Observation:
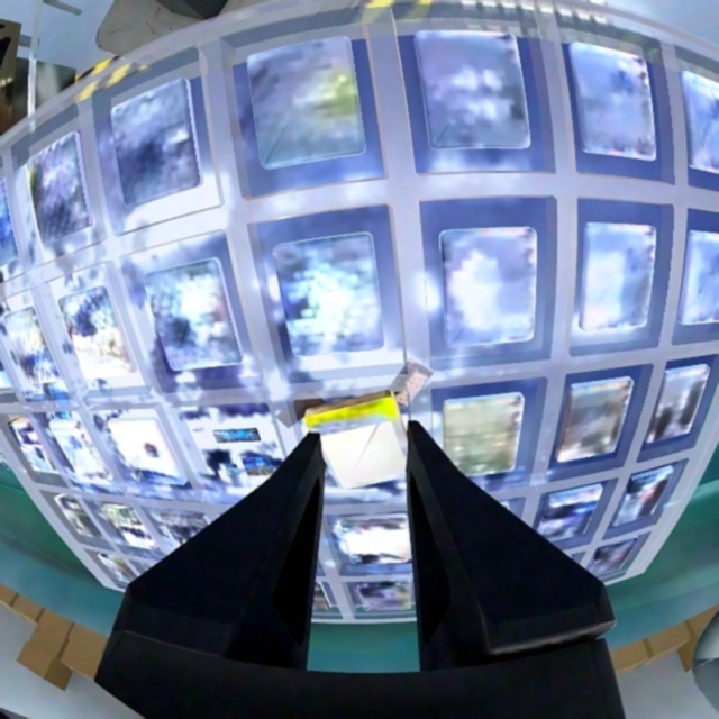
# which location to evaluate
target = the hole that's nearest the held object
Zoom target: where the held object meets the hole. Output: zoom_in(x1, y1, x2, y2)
zoom_in(240, 230, 550, 540)
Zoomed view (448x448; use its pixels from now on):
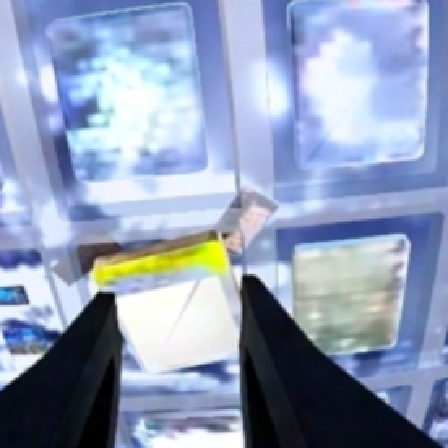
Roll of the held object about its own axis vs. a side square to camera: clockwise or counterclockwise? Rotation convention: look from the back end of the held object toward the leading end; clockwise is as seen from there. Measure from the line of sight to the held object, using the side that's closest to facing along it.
counterclockwise
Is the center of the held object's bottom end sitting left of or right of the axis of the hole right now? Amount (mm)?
right, 2 mm
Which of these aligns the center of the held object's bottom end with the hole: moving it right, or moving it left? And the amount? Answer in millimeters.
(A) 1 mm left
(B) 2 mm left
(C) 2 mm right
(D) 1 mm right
B
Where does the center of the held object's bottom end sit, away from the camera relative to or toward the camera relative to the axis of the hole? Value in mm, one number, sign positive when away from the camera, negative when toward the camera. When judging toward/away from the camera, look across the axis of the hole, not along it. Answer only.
-9
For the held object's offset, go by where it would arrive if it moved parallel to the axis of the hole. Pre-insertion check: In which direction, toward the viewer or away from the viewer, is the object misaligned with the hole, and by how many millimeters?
Toward the viewer, 9 mm
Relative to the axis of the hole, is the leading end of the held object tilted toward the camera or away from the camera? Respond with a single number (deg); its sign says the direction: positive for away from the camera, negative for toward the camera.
-3.3
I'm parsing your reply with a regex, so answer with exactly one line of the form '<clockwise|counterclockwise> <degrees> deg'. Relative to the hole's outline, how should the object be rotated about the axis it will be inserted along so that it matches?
clockwise 10.5 deg
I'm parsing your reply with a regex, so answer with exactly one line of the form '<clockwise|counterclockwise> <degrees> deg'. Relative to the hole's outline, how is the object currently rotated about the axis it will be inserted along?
counterclockwise 10.5 deg
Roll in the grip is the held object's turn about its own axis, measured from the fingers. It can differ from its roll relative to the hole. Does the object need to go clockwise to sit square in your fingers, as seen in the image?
Yes
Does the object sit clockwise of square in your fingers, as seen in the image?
No
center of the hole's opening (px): (168, 326)
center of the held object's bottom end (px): (178, 301)
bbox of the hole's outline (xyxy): [65, 231, 253, 397]
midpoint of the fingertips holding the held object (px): (179, 301)
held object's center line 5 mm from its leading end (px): (178, 317)
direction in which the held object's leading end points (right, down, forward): [0.03, -0.50, 0.87]
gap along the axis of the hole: 1 mm
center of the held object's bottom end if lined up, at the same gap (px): (167, 330)
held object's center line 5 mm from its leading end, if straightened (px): (177, 316)
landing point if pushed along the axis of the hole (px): (178, 296)
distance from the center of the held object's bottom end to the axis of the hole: 9 mm
